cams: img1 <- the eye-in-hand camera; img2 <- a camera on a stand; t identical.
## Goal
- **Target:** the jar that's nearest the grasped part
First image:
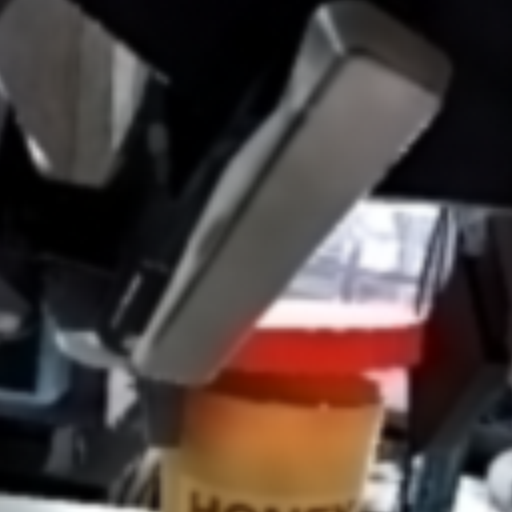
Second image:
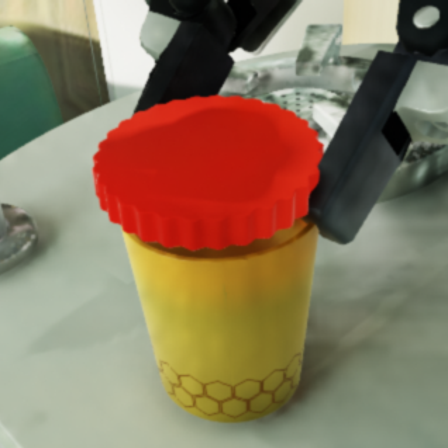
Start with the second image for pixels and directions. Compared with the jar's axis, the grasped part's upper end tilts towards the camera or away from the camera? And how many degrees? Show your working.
If it were straight, the grasped part would be seen about 61° from end-on
It's seen about 55° from end-on
Its upper end leans 61 - 55 = 6° towards the camera, so its lower end points away from the camera
Final answer: towards, 6°
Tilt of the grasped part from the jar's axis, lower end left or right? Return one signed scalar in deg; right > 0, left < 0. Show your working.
Lower end at [206, 178]
10 mm back along its center line: [204, 140]
If it were straight, that would be at [203, 138]
The difference has a component of 1.0 px right
At about 4.66 px/mm, that's 1.0 / 4.66 = 0.2 mm
Its upper end leans asin(0.2 / 10) = 1° that way, so its lower end points left
Final answer: -1
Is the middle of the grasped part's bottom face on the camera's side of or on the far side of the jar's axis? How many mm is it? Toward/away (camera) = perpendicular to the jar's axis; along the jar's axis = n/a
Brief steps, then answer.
The second image: lower end at [206, 178], jar at [217, 202]
The first image: lower end at [293, 351], jar at [273, 373]
Let g be the gap along the axis, d the offset away from the second image's camera, and s the offset to the right in the second image
s ≈ -2.1 mm
In the second image it looks 5.6 mm out along the axis: 0.86 g + 0.51 d = 5.6
In the first image it looks 3.3 mm across the axis (right is positive): 0.77 d - 0.64 s = 3.3
Solving: g = 5.0 mm, d = 2.5 mm
Final answer: far side, 2.5 mm
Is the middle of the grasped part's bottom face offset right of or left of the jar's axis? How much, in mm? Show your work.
Lower end at [206, 178], jar at [217, 202]
Gap along the axis ≈ 4.9 mm
Pushed straight on, it lands at [208, 197]
Its miss has a component of 9.2 px left
Scale that way ≈ 4.45 px/mm
Offset = 9.2 / 4.45 = 2.1 mm
Final answer: left, 2.1 mm
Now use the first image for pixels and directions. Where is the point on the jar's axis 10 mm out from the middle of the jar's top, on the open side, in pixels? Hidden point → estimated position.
[279, 323]
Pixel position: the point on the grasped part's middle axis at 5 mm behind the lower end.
[293, 326]
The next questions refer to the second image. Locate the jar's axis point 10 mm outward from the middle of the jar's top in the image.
[214, 163]
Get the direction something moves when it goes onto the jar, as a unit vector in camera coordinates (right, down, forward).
[0.14, 0.84, 0.52]
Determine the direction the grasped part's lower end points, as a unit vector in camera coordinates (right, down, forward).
[0.13, 0.78, 0.62]
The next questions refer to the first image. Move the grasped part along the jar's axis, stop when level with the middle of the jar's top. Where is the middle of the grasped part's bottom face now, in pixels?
[290, 376]
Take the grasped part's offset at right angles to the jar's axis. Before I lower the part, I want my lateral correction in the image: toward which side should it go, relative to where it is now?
The left.
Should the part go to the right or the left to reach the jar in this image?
The left
